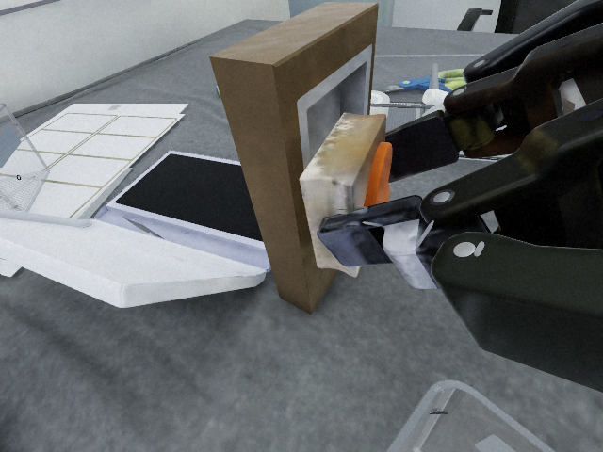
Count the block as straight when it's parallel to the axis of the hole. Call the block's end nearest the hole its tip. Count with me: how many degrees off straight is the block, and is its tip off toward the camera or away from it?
4 degrees, toward the camera.
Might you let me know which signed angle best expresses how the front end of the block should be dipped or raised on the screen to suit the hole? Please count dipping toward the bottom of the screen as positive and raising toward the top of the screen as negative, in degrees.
-9°
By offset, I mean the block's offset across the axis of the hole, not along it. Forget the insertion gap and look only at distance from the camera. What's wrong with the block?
Too close to the camera.
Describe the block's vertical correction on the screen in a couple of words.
Move it up
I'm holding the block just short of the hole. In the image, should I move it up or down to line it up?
up
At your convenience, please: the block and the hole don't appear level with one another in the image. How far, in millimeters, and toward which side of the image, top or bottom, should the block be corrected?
Toward the top, 22.9 mm
